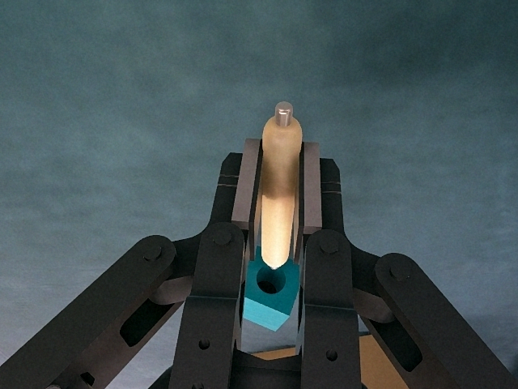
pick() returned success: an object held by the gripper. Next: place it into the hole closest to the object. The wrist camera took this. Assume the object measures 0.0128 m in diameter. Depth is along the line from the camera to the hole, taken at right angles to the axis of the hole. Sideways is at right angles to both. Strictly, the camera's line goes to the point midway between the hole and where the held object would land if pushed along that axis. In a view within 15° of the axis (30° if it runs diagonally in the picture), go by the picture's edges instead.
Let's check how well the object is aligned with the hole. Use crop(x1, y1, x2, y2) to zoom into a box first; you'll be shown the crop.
crop(210, 190, 330, 310)
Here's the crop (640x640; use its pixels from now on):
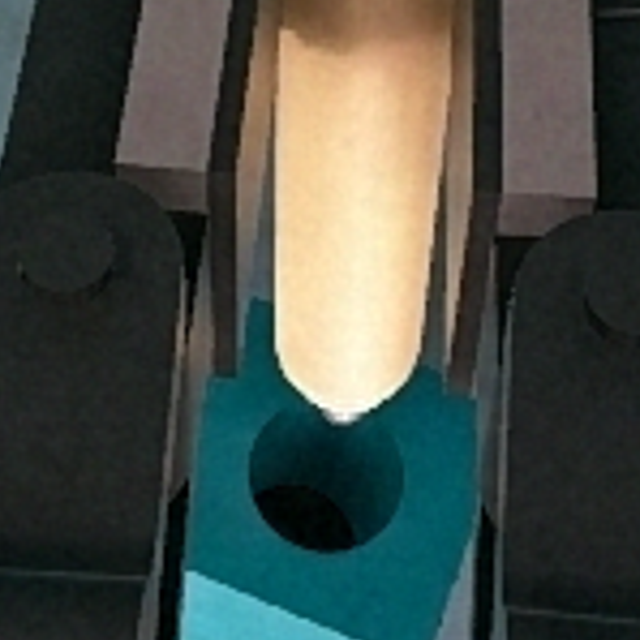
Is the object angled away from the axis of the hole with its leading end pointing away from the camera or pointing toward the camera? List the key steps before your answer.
Leading end at [342, 409]
50 mm back along its center line: [363, 78]
If it were straight, that would be at [426, 220]
The difference has a component of 111.7 px away from the camera
At about 12.63 px/mm, that's 111.7 / 12.63 = 8.8 mm
Its tail end leans asin(8.8 / 50) = 10° that way, so its leading end points toward the camera
Answer: Toward
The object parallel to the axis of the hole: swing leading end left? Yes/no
Yes
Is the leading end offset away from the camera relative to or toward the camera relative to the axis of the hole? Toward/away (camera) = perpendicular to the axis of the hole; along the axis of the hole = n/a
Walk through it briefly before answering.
Leading end at [342, 409], hole at [326, 473]
Gap along the axis ≈ 1.9 mm
Pushed straight in, it lands at [340, 414]
Its miss has a component of 59.6 px away from the camera
Scale that way ≈ 10.56 px/mm
Offset = 59.6 / 10.56 = 5.6 mm
Answer: Away
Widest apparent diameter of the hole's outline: 158 px
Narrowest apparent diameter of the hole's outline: 152 px
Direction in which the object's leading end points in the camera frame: [0.00, 0.63, 0.78]
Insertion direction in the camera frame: [-0.09, 0.43, 0.90]
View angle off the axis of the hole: 15°
